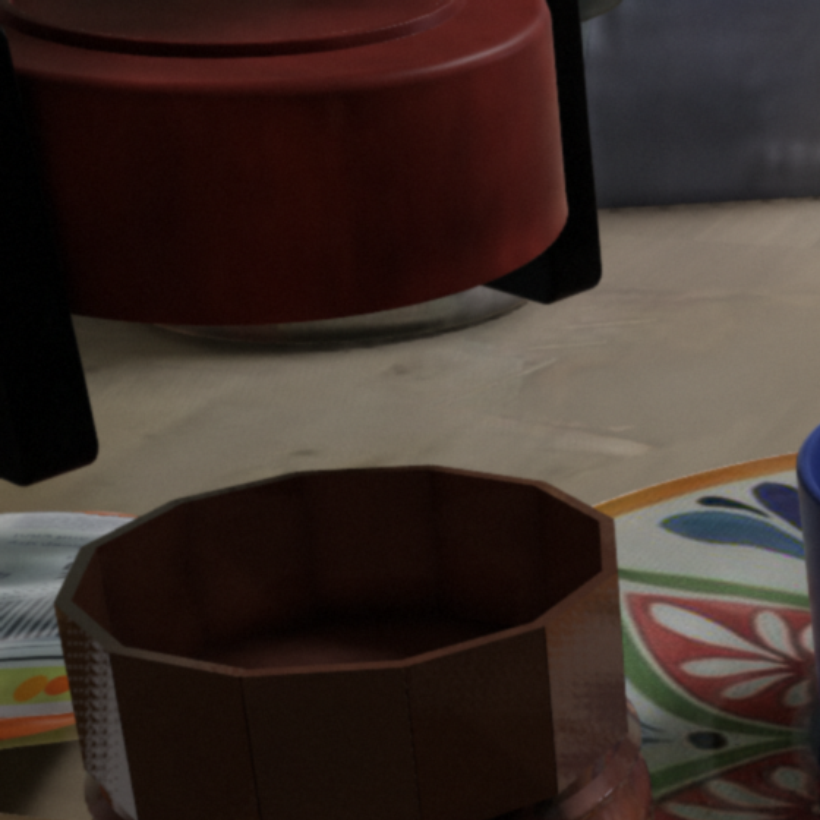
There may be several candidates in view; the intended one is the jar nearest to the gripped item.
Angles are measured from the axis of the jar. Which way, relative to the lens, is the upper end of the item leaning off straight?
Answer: Toward the lens
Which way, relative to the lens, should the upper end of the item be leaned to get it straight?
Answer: Away from the lens
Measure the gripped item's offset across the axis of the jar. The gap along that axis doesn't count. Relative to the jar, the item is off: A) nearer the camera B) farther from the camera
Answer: B
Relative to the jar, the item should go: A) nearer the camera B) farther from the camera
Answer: A
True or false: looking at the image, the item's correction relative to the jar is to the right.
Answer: True
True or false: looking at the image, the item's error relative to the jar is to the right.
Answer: False
